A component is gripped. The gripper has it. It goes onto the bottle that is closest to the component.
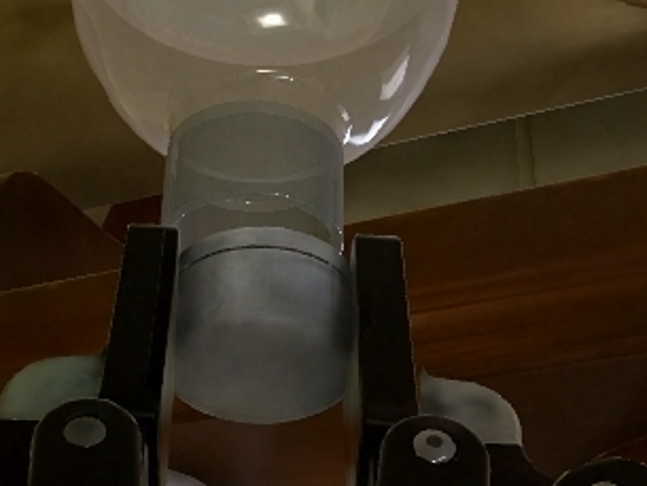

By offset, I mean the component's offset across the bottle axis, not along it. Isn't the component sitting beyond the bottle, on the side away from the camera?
Yes

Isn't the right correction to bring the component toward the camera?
Yes

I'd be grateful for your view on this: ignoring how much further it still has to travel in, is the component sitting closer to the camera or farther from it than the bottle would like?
farther

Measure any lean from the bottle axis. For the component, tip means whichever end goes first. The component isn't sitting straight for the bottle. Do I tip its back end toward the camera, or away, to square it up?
Away

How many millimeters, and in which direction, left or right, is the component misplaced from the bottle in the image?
2 mm, right

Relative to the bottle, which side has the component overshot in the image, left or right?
Right

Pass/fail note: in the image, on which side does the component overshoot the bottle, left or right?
Right
